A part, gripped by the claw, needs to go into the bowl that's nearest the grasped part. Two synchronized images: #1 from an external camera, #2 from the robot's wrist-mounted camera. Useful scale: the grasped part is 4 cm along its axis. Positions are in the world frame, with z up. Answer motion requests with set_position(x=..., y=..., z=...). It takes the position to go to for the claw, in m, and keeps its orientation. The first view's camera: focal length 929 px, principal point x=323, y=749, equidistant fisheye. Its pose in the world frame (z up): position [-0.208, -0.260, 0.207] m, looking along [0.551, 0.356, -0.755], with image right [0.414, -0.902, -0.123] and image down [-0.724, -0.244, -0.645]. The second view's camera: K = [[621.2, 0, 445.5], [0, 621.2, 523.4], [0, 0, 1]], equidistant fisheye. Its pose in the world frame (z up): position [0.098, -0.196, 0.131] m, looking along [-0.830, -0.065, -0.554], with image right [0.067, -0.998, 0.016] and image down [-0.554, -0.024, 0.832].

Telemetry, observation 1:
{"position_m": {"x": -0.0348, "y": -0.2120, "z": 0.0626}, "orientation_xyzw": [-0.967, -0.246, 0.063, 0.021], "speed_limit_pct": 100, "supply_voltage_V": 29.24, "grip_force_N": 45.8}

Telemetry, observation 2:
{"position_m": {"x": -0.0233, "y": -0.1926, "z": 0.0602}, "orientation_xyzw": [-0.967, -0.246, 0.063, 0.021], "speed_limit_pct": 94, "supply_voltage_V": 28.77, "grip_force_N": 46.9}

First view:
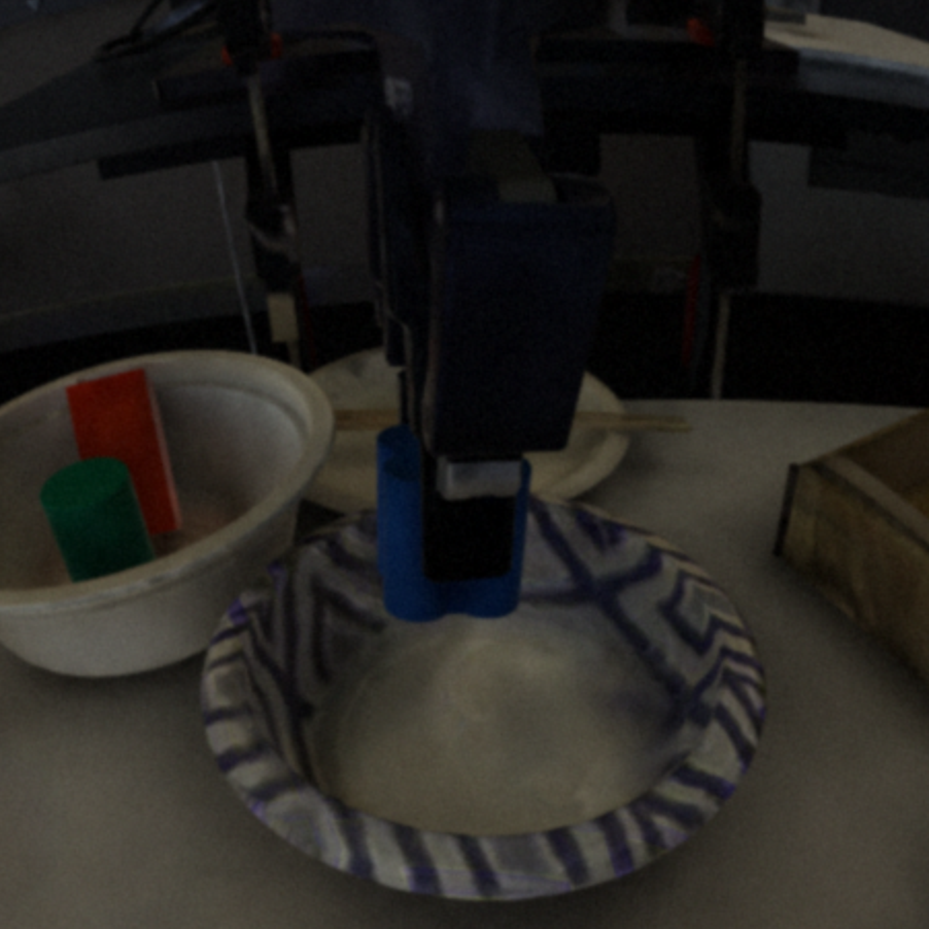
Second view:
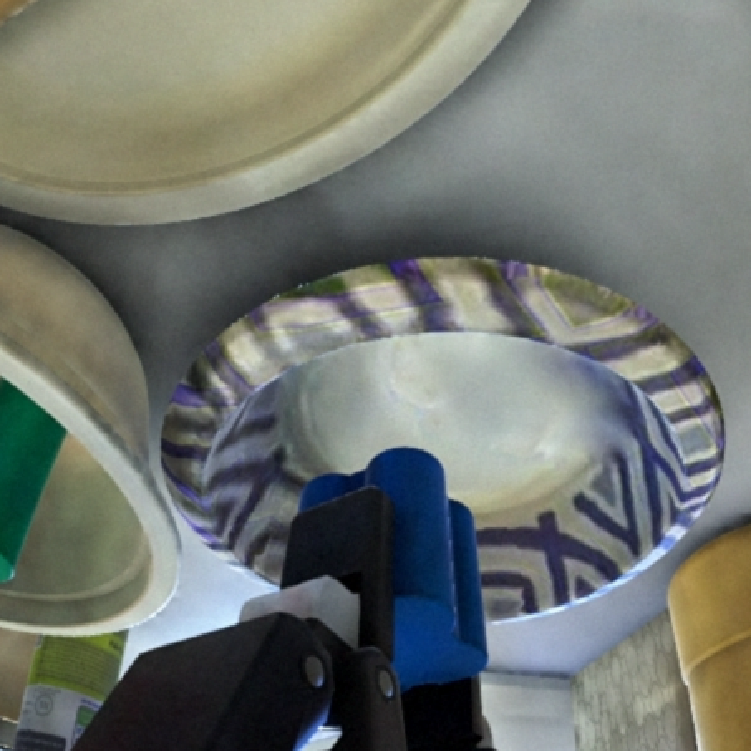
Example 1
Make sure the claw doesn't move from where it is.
set_position(x=-0.0233, y=-0.1926, z=0.0602)
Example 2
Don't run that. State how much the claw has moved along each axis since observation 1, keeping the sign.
{"x": 0.0115, "y": 0.0194, "z": -0.0024}
